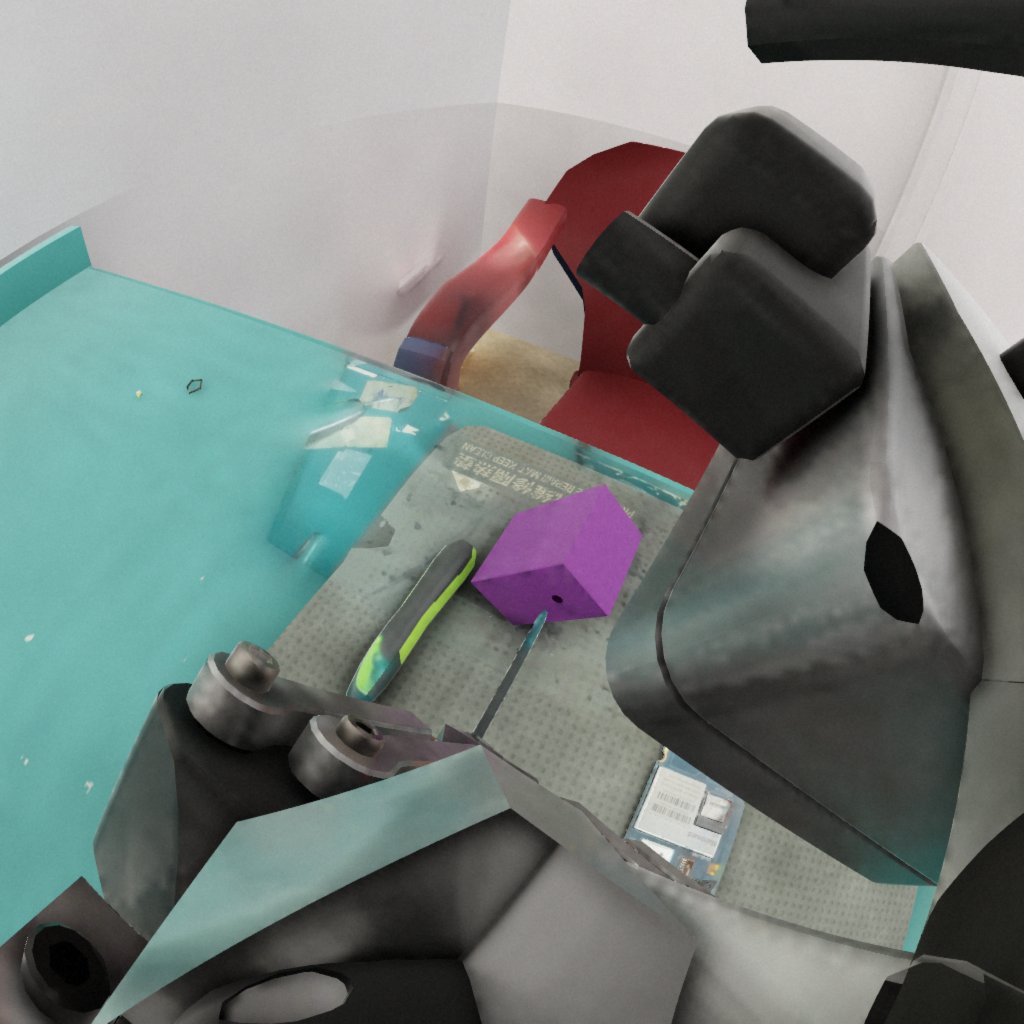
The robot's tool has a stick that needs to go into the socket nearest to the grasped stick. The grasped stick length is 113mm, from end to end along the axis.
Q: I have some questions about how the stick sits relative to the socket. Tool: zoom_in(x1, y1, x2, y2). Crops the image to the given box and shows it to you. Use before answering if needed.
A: zoom_in(500, 570, 610, 680)
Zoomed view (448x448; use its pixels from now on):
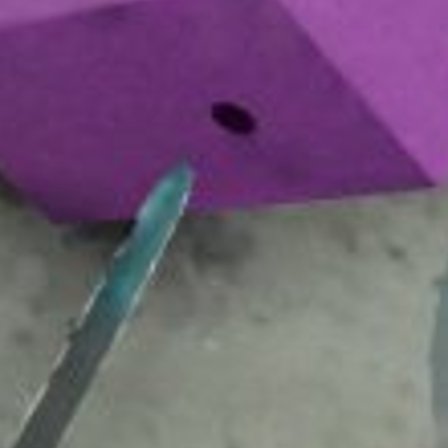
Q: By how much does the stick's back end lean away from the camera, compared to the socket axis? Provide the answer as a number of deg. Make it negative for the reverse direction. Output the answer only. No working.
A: -10
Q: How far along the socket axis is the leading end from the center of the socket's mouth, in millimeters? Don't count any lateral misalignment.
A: 6.5 mm
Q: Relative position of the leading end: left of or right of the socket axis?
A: left
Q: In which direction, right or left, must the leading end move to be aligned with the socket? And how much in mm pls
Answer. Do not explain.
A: 1.9 mm right
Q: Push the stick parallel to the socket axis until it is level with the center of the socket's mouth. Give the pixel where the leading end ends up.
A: (210, 119)
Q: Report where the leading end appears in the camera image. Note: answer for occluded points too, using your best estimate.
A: (183, 170)
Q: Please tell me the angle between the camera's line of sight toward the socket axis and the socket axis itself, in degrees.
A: 59
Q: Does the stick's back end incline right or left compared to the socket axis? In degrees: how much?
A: 0 degrees
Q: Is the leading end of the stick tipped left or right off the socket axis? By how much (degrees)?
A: 0 degrees
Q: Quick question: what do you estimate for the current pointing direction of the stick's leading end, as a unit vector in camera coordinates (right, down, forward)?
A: [0.40, -0.55, 0.73]
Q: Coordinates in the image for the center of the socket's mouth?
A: (233, 118)
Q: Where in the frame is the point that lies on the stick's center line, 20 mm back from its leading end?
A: (102, 321)
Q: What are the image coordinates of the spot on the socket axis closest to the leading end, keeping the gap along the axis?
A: (206, 170)
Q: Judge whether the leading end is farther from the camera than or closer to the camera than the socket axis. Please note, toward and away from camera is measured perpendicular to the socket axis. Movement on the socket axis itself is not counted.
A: farther
